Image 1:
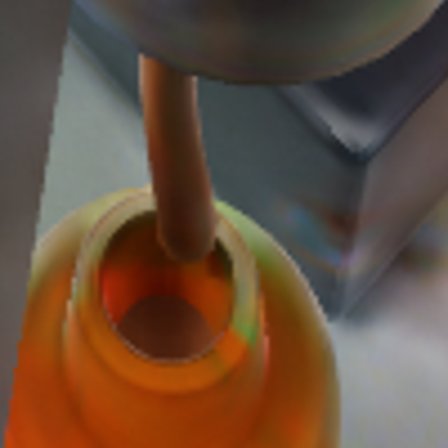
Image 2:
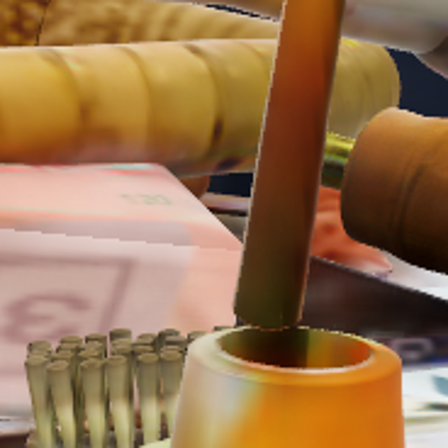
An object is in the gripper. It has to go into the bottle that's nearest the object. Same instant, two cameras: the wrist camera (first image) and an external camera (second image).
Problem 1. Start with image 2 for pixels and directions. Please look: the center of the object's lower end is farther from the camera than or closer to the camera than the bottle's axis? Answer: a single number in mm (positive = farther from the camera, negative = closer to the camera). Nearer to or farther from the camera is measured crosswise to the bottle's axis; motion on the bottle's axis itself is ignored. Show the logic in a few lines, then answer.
Image 2: lower end at (264, 321), bottle at (295, 347)
Image 1: lower end at (186, 230), bottle at (167, 283)
Let g be the gap along the axis, d the offset away from image 2's camera, and s the offset to the right in image 2
s ≈ -3.3 mm
In image 2 it looks 2.3 mm out along the axis: 0.96 g + 0.28 d = 2.3
In image 1 it looks 2.0 mm across the axis (right is positive): 0.86 d + 0.5 s = 2.0
Solving: g = 1.2 mm, d = 4.2 mm
Final answer: 4.2
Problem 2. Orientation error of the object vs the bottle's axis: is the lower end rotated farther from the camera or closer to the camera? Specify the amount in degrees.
farther, 4°
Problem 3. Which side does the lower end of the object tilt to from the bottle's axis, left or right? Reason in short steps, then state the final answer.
Lower end at (264, 321)
30 mm back along its center line: (329, 27)
If it were straight, that would be at (284, 18)
The difference has a component of 45.7 px right
At about 10.55 px/mm, that's 45.7 / 10.55 = 4.3 mm
Its upper end leans asin(4.3 / 30) = 8° that way, so its lower end points left
Final answer: left
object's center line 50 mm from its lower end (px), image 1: (205, 33)
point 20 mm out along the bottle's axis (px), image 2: (310, 144)
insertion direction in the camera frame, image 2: [-0.07, 0.97, 0.23]
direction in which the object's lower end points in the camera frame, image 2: [-0.21, 0.93, 0.29]
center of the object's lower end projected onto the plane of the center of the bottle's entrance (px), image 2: (263, 333)
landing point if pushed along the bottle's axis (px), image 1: (186, 236)
